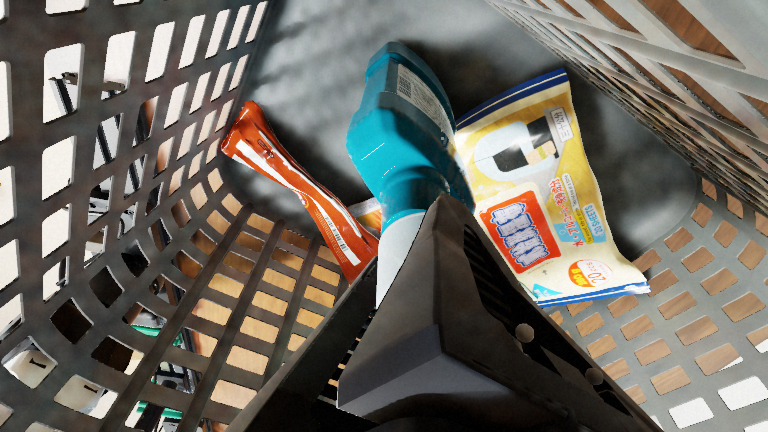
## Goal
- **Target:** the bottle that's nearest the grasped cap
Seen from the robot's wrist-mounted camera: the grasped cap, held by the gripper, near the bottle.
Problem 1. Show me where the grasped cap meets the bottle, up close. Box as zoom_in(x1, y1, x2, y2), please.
zoom_in(350, 150, 530, 330)
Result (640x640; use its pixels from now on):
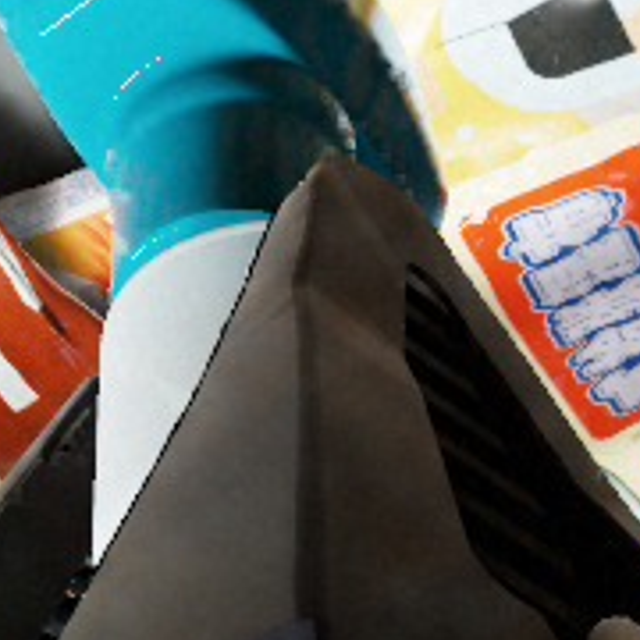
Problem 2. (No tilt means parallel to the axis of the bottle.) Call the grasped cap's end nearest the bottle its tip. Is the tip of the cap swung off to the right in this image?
No.
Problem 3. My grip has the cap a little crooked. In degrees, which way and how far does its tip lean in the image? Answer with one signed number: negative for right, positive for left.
2°
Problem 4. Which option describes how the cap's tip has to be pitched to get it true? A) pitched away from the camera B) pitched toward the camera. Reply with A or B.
A
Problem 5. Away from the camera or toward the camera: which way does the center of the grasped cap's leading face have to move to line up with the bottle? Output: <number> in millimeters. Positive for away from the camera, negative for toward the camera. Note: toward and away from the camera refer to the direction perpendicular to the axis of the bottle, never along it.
0
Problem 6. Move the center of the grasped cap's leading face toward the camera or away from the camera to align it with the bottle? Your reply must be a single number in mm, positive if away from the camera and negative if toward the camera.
0
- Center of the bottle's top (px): [233, 315]
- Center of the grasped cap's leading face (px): [266, 342]
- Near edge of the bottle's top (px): [229, 215]
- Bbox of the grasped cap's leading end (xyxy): [101, 216, 432, 448]
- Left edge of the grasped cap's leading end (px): [102, 351]
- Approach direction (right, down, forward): [0.05, -0.61, 0.79]
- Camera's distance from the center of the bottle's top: 13.3 cm
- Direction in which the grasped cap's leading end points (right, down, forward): [0.01, -0.66, 0.75]
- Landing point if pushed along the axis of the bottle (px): [264, 318]
